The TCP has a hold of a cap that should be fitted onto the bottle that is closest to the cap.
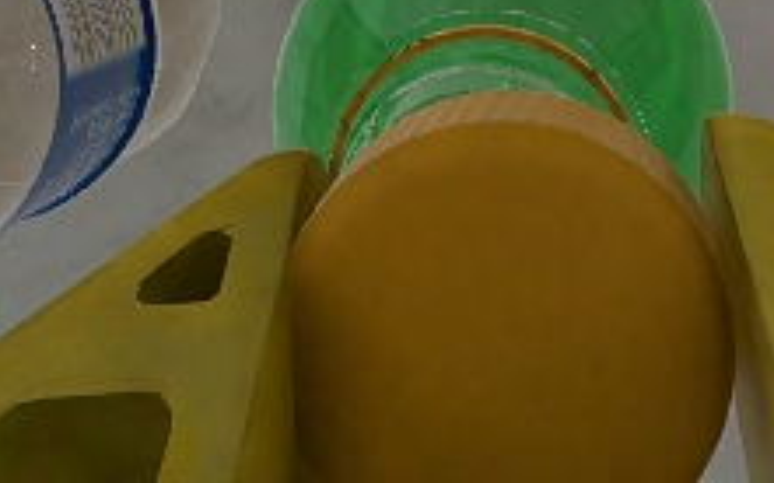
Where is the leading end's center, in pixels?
[510, 301]
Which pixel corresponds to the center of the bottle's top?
[477, 214]
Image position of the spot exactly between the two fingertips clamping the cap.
[499, 164]
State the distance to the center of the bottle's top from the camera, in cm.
12.2 cm
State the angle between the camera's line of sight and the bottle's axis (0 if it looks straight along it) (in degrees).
14°
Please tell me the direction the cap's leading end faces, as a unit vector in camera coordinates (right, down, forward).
[0.02, -0.01, 1.00]
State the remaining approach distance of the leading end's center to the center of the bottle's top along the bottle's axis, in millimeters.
Can't tell exactly from nearly end-on: about 18 to 31 mm. A look from the side would help.
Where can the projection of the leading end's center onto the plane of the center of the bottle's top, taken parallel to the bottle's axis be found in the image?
[519, 223]
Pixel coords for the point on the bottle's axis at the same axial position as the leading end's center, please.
[458, 289]
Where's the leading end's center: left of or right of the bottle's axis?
right
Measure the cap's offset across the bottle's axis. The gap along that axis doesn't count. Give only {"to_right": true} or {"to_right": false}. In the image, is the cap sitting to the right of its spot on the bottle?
{"to_right": true}
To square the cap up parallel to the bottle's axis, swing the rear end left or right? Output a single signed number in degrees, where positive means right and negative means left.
1
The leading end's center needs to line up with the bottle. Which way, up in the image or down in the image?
up
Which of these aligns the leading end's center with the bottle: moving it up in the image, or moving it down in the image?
up
